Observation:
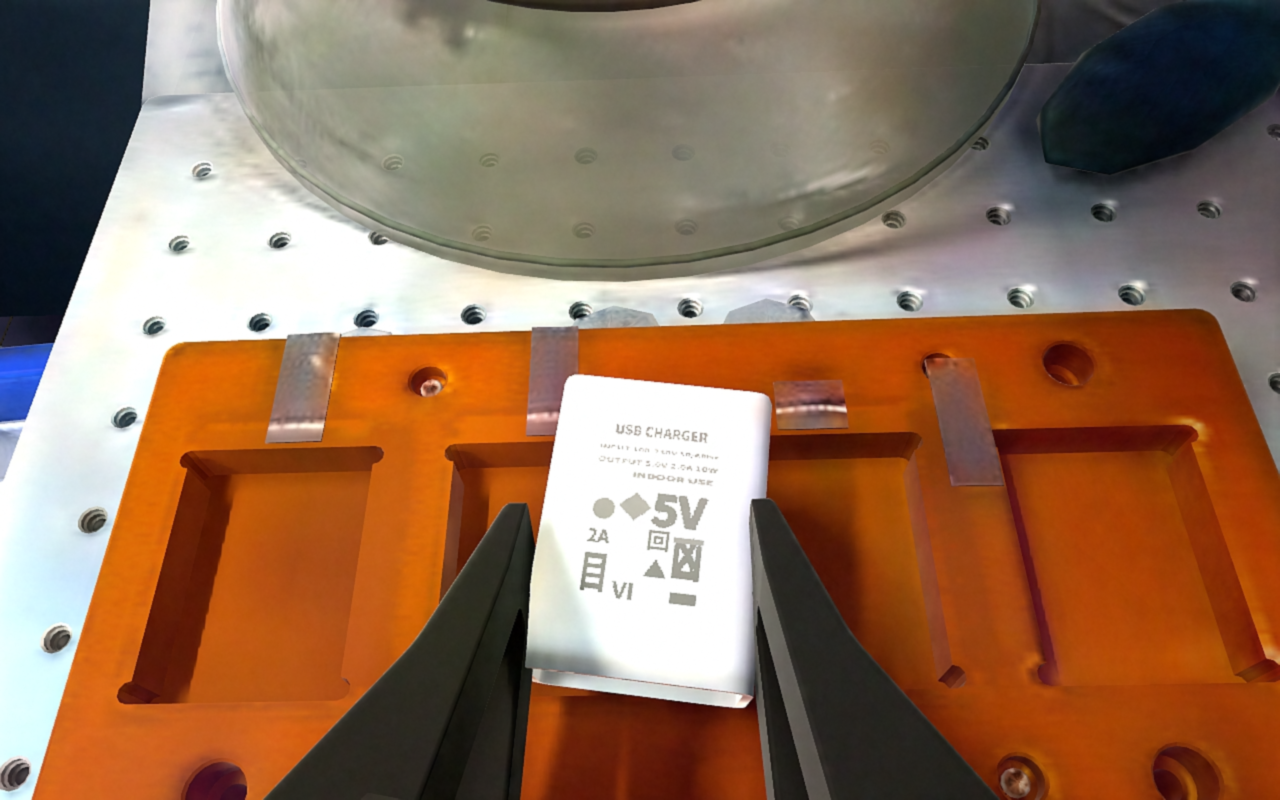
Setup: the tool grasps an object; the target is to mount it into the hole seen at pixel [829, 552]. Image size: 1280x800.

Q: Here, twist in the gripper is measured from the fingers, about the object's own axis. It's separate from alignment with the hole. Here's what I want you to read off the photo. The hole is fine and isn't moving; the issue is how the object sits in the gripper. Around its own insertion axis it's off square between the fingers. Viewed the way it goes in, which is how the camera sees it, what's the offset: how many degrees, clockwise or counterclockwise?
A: 7 degrees clockwise
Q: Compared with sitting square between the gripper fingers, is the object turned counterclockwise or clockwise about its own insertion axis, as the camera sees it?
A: Clockwise
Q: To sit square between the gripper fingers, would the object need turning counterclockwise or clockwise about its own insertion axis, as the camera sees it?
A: Counterclockwise
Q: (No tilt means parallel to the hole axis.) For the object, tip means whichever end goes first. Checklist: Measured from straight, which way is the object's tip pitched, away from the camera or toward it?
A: The tip is pitched 8° away from the camera.
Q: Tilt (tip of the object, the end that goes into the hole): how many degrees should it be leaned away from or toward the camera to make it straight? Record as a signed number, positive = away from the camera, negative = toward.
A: -8°
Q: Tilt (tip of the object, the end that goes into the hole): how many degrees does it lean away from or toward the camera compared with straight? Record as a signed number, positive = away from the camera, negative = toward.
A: 8°
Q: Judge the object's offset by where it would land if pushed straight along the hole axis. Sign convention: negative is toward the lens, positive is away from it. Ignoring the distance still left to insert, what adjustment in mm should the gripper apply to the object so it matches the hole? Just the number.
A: 7.8
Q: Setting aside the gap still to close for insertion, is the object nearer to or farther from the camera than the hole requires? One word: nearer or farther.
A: nearer
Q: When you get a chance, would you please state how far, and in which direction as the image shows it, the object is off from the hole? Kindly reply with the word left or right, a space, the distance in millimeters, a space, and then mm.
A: left 29.5 mm
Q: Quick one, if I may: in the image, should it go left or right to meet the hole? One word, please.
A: right
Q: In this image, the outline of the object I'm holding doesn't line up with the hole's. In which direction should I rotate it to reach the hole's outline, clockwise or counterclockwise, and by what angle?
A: Counterclockwise, 8°.
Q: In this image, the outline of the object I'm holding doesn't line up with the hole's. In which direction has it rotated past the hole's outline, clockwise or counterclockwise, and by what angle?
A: Clockwise, 8°.
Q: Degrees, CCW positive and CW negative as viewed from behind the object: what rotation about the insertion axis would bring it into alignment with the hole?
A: 8°
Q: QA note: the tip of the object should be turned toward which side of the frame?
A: Right
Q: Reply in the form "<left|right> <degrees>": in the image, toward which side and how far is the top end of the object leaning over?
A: right 2
